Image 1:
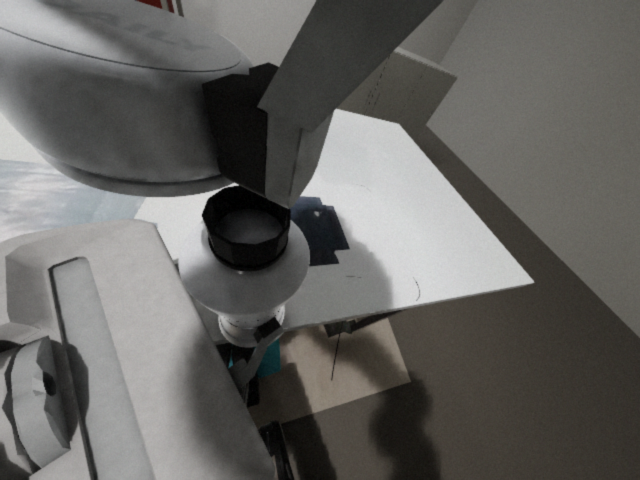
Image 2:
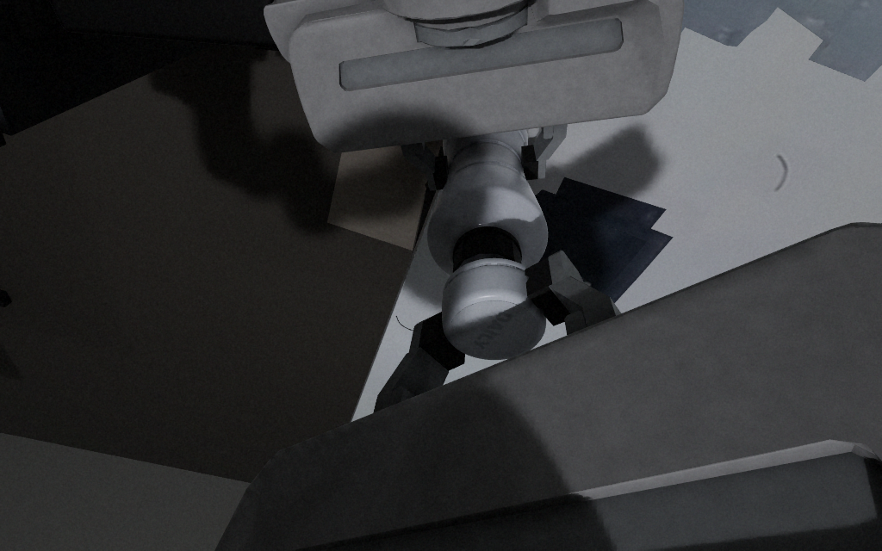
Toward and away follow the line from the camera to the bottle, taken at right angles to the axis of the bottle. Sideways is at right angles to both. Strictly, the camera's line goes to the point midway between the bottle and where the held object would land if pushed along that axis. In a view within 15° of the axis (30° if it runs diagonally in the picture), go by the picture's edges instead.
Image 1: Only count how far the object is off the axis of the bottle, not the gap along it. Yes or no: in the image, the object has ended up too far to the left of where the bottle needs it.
Yes
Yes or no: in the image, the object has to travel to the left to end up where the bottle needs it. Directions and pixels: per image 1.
No
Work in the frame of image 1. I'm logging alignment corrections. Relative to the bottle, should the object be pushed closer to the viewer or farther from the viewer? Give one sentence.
It should be pushed farther from the viewer.
